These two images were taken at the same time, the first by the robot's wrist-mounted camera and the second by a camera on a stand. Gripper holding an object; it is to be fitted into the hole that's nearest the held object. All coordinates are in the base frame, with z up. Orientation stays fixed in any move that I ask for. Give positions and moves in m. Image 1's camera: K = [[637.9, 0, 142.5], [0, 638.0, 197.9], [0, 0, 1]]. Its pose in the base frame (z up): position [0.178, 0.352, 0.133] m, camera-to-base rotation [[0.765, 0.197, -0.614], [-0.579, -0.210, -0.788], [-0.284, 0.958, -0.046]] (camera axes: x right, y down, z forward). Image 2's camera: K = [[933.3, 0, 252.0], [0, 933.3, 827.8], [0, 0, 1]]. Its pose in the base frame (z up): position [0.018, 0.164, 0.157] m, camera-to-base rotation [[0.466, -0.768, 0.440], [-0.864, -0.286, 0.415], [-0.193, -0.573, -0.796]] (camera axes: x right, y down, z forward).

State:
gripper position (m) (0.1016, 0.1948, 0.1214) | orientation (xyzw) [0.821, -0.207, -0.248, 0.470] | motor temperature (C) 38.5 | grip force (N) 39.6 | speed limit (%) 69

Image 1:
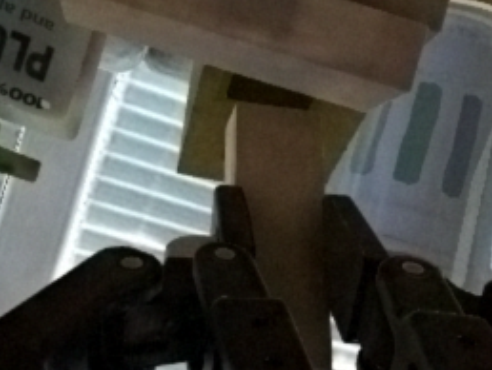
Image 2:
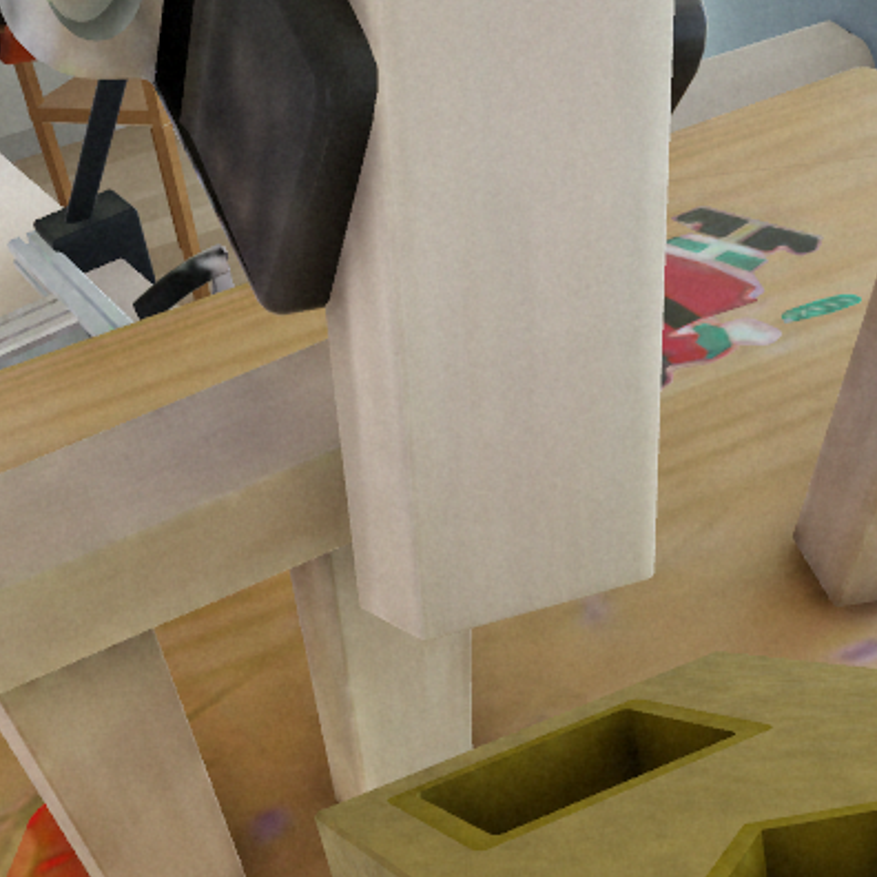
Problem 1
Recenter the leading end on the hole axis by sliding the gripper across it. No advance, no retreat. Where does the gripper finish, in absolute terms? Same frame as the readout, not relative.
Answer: (0.1003, 0.1912, 0.1236)

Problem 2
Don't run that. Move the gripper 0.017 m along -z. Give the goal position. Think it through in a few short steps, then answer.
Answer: Now at (0.1016, 0.1948, 0.1214)
Move by (0.0000, 0.0000, -0.0170)
x: 0.1016 + 0.0000 = 0.1016
y: 0.1948 + 0.0000 = 0.1948
z: 0.1214 - 0.0170 = 0.1044
Final answer: (0.1016, 0.1948, 0.1044)
